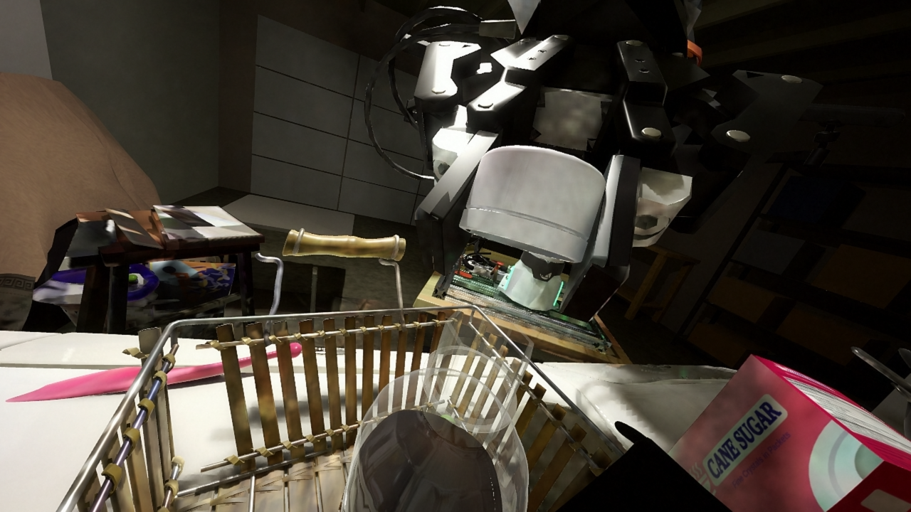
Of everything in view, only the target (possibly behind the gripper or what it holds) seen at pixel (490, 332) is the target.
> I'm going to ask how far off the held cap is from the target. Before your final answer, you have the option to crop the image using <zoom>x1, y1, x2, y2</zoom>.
<zoom>350, 130, 660, 440</zoom>
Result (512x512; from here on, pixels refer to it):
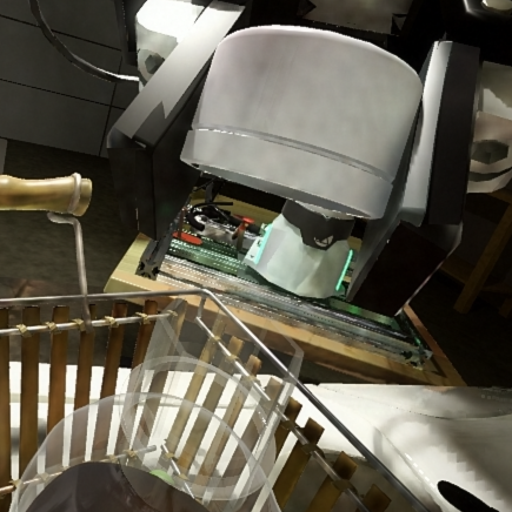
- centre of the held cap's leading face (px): (275, 190)
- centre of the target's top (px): (231, 333)
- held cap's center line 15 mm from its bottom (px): (306, 94)
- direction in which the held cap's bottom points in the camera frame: [-0.30, 0.95, 0.04]
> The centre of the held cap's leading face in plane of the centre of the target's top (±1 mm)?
no
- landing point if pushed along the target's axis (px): (220, 338)
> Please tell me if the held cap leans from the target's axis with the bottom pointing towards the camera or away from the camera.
towards
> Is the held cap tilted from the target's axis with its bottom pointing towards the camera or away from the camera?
towards
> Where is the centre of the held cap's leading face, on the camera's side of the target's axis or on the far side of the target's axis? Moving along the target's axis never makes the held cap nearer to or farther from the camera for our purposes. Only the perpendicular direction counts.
camera's side
